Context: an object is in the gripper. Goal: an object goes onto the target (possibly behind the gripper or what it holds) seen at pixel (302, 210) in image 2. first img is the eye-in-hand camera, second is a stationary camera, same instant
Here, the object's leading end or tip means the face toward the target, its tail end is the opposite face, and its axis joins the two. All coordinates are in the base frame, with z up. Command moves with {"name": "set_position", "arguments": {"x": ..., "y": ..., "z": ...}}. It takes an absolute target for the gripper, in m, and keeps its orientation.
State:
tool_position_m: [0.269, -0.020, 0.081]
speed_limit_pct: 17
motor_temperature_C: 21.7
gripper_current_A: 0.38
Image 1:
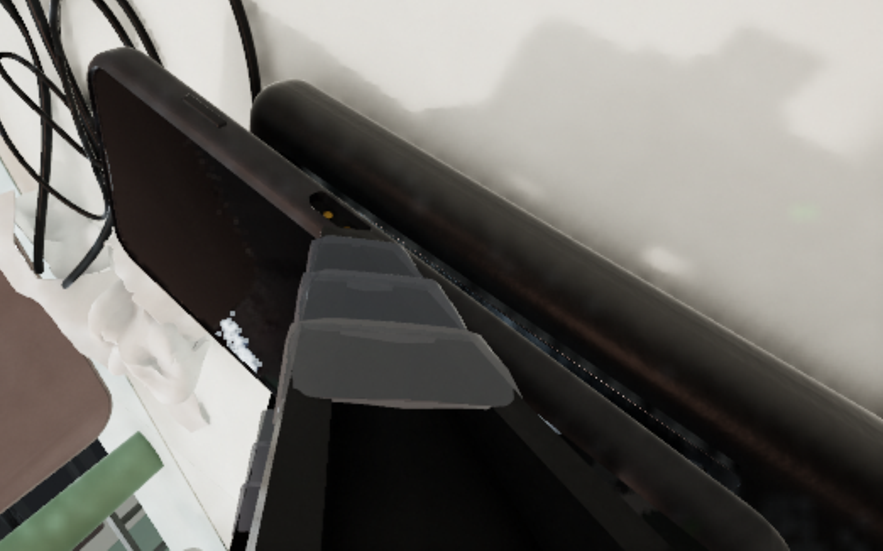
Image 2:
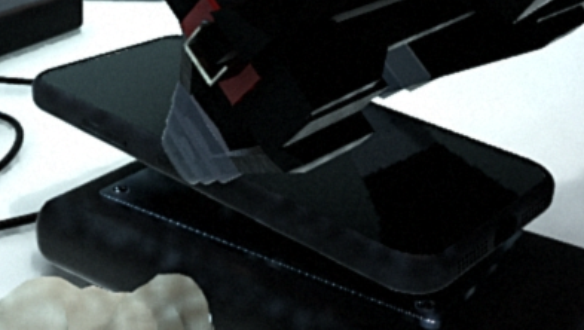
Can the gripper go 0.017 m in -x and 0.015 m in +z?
{"name": "set_position", "arguments": {"x": 0.252, "y": -0.020, "z": 0.096}}
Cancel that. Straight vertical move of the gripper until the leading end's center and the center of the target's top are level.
{"name": "set_position", "arguments": {"x": 0.269, "y": -0.020, "z": 0.068}}
